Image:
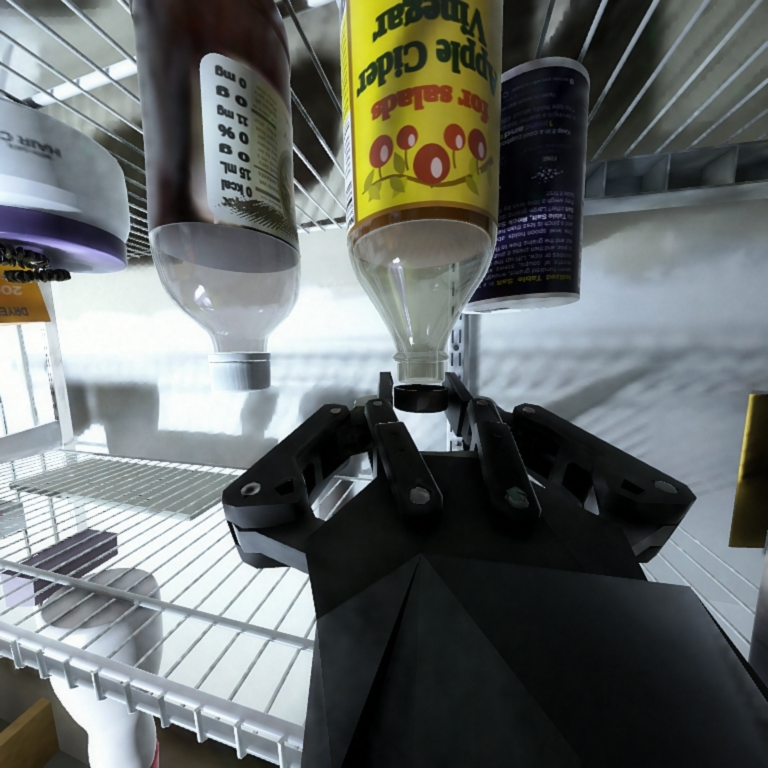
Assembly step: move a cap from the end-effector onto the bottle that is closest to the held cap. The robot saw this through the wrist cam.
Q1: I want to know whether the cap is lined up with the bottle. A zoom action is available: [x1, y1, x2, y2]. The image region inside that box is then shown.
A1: [350, 340, 450, 440]
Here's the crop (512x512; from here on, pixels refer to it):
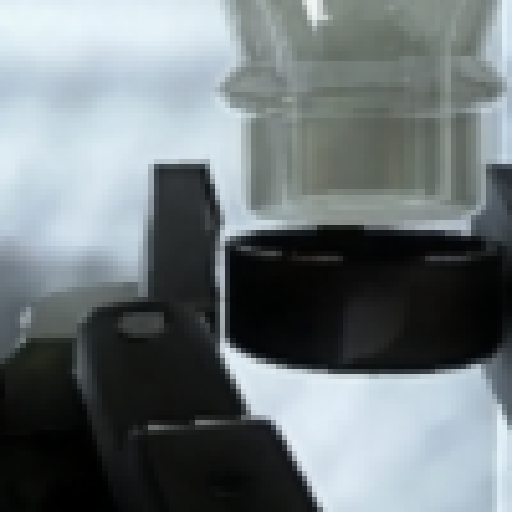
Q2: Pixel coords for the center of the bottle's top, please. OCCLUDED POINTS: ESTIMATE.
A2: (360,213)
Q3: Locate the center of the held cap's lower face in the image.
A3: (363,241)
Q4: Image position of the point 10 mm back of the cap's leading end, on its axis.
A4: (361,333)
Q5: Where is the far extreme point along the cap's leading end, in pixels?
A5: (363,225)
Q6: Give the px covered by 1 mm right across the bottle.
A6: 10.0
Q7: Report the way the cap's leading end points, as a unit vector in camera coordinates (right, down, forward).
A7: [0.00, -0.99, -0.12]
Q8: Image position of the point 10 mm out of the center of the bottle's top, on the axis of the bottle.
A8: (360,310)
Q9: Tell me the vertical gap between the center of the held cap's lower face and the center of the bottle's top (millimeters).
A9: 4.1
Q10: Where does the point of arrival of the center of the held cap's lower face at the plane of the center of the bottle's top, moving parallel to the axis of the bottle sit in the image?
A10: (363,203)
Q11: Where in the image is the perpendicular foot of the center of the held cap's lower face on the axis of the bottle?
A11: (360,253)
